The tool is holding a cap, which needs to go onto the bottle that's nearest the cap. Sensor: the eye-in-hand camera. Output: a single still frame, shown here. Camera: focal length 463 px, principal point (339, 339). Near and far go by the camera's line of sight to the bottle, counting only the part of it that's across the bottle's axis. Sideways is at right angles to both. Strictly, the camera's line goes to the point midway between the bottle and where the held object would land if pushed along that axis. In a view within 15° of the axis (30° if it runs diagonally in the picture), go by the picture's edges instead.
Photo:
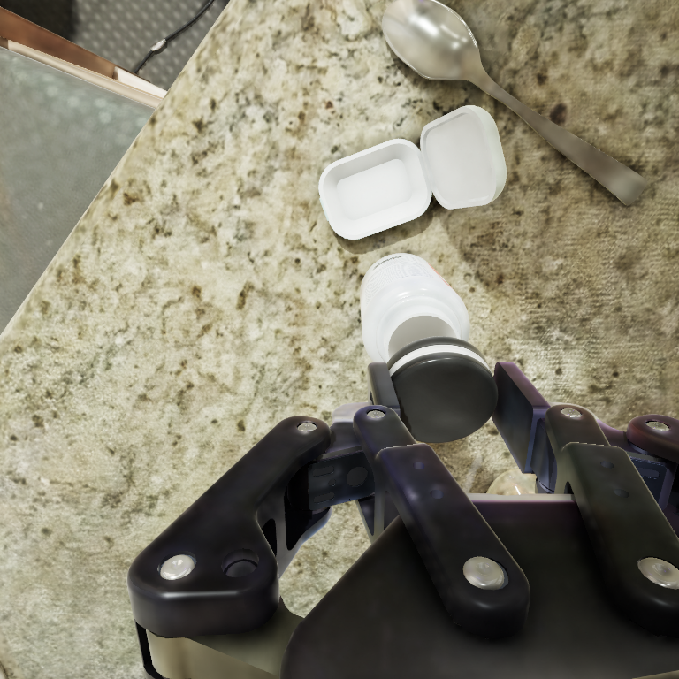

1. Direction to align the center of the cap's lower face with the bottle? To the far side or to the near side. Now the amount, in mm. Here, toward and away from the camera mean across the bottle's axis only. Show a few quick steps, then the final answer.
Leading end at (434, 379), bottle at (422, 349)
Gap along the axis ≈ 22.5 mm
Pushed straight on, it lands at (425, 357)
Its miss has a component of 9.3 px to the far side
Scale that way ≈ 2.21 px/mm
Offset = 9.3 / 2.21 = 4.2 mm
So: 4.2 mm to the near side
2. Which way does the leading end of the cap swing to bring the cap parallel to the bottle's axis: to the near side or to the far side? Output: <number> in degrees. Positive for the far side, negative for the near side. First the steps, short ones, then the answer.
If it were straight, the cap would be seen about 26° from end-on
It's seen about 40° from end-on
Its back end leans 40 - 26 = 14° to the far side, so its leading end points to the near side
So: 14
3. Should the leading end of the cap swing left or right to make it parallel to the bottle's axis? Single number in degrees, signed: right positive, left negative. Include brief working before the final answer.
Leading end at (434, 379)
10 mm back along its center line: (438, 397)
If it were straight, that would be at (439, 390)
The difference has a component of 2.7 px left
At about 2.84 px/mm, that's 2.7 / 2.84 = 1.0 mm
Its back end leans asin(1.0 / 10) = 6° that way, so its leading end points right
So: -6
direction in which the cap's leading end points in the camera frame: [0.02, -0.56, 0.83]
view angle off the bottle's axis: 22°
